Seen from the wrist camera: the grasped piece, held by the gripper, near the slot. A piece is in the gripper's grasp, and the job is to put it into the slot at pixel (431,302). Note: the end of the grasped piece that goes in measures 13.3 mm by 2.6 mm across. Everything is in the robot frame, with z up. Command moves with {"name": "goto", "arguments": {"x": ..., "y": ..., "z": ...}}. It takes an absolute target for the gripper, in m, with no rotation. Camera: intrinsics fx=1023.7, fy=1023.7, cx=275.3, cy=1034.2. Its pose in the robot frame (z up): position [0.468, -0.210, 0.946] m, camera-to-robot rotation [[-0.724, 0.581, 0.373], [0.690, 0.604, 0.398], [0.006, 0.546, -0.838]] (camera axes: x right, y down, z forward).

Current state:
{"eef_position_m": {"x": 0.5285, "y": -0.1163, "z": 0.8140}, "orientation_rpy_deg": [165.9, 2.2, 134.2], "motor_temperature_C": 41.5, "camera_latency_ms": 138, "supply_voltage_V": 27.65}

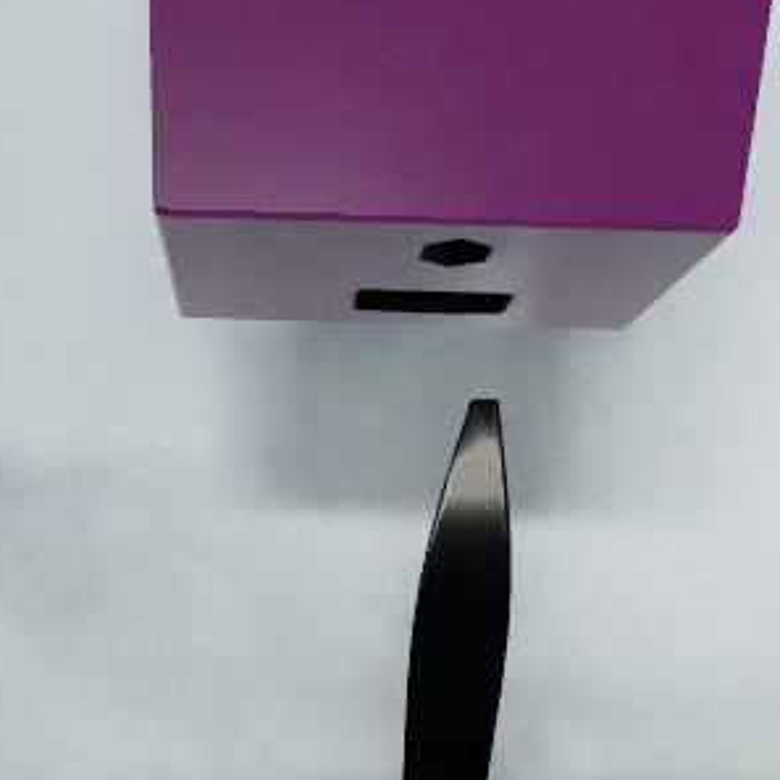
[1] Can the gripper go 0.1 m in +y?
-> {"name": "goto", "arguments": {"x": 0.5285, "y": -0.0163, "z": 0.8140}}
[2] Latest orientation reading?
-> [165.9, 2.2, 134.2]
